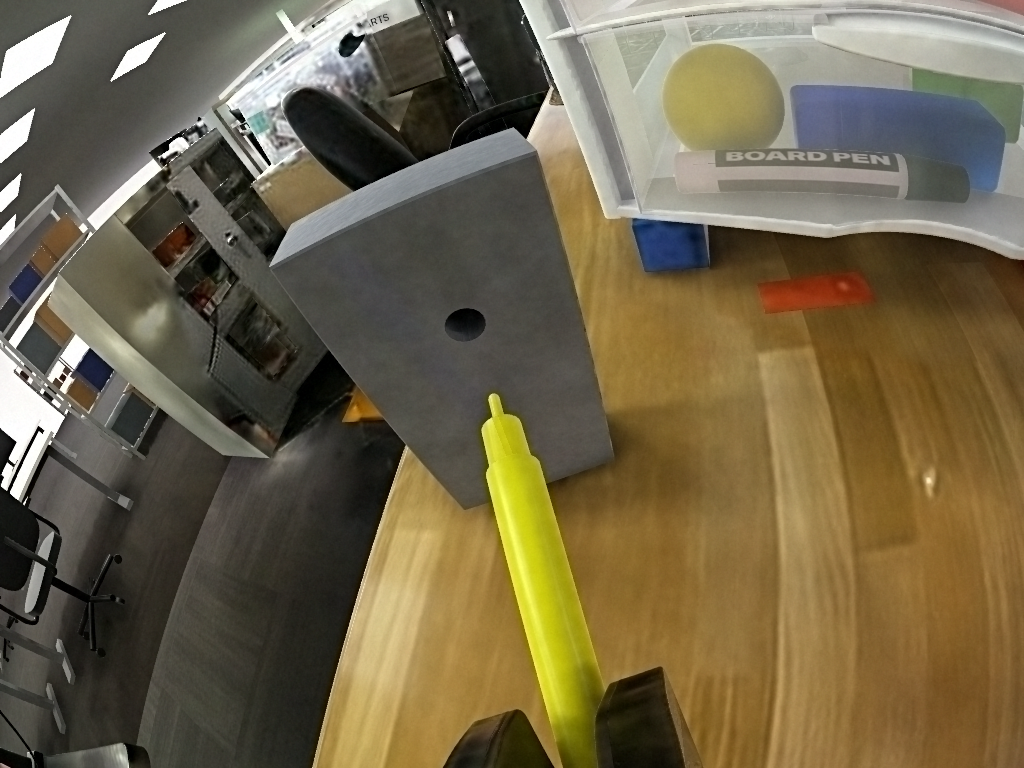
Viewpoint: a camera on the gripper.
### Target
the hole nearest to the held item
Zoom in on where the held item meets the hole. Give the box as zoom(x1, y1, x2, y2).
zoom(360, 260, 620, 520)
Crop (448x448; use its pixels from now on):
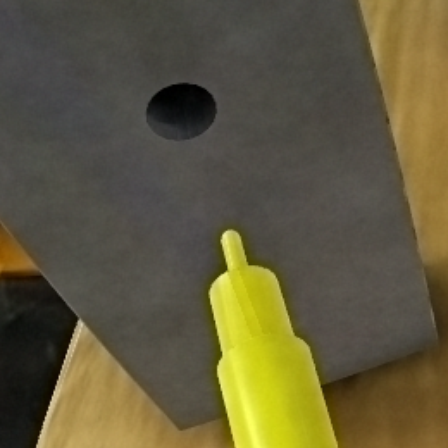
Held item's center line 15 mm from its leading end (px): x=252, y=323
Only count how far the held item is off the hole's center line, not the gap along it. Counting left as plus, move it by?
3 mm
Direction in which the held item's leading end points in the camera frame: [-0.21, -0.69, 0.69]
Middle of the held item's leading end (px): x=229, y=232
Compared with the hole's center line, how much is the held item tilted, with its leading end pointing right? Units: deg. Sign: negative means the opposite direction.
-1
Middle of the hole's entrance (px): x=181, y=112
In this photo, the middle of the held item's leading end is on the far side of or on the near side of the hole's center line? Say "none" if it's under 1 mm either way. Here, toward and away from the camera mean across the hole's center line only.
Far side
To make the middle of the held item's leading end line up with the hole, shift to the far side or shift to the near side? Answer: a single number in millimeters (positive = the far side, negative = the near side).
-3
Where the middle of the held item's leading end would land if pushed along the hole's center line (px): x=204, y=125
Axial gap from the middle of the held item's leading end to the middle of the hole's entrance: 23 mm
